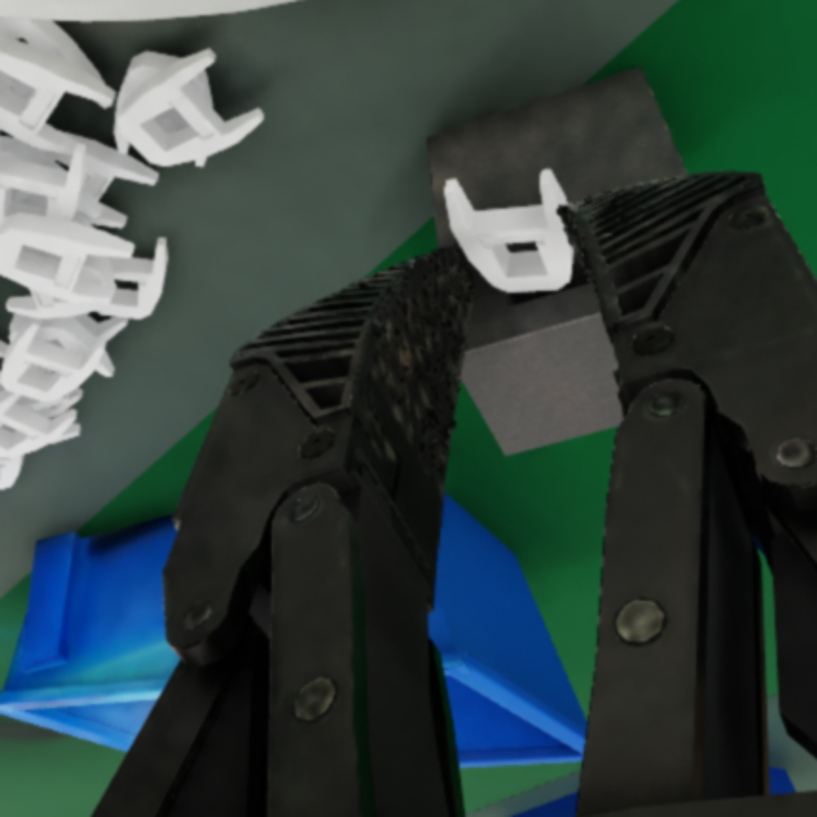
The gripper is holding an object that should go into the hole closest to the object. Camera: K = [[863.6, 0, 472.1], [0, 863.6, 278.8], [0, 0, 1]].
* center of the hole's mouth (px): (559, 274)
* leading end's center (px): (535, 279)
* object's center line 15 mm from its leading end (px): (516, 235)
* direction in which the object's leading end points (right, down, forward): [0.30, 0.59, 0.75]
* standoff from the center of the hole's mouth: 1 mm
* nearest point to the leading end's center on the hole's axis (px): (557, 270)
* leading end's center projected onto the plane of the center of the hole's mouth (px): (537, 284)
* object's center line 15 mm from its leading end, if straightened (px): (516, 232)

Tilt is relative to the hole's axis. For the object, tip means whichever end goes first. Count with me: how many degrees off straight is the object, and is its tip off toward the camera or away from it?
4 degrees, away from the camera.

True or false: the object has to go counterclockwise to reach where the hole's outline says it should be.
True.

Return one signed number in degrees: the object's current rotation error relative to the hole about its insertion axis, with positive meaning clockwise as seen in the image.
17

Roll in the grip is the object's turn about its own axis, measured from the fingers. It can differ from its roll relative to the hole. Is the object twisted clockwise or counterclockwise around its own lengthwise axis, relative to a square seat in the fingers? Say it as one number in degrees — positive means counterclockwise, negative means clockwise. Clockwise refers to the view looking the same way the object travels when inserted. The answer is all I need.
-16
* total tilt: 4 deg
